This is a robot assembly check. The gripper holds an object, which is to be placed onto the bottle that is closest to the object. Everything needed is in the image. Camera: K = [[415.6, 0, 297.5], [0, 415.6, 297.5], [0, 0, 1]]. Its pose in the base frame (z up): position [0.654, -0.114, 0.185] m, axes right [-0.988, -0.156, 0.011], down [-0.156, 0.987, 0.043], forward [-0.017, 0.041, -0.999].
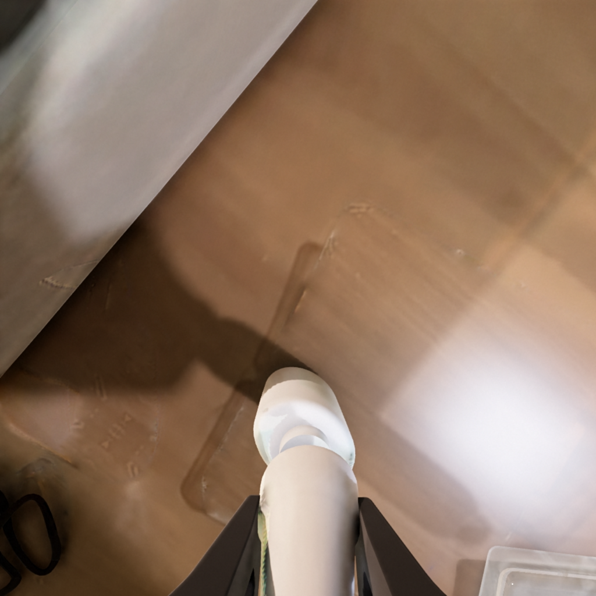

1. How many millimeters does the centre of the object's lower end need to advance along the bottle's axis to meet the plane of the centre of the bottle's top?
16 mm
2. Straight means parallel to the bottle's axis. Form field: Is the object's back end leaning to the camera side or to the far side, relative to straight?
The back end leans 9° to the far side.
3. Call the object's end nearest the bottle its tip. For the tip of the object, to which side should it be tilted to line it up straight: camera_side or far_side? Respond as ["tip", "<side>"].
["tip", "far_side"]
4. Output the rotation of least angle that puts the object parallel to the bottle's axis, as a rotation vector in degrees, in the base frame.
[10, -2, 0]
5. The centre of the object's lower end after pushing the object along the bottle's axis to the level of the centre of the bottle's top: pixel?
(307, 458)
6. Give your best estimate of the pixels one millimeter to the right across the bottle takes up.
3.4
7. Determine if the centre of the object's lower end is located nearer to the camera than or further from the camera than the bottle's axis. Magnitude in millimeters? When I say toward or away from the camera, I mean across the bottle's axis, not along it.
nearer, 1 mm
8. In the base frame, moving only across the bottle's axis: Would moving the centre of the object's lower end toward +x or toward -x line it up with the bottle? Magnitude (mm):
0 mm
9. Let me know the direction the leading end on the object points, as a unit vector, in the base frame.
[-0.03, -0.18, -0.98]
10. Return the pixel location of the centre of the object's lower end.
(309, 486)
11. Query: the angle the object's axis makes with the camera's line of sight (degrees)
37°
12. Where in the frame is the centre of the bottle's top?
(305, 460)
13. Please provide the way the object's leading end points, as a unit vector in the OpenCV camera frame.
[0.05, -0.21, 0.98]
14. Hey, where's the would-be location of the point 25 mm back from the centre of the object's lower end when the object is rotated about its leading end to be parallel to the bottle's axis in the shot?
(314, 549)
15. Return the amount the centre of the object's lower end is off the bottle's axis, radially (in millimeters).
1 mm
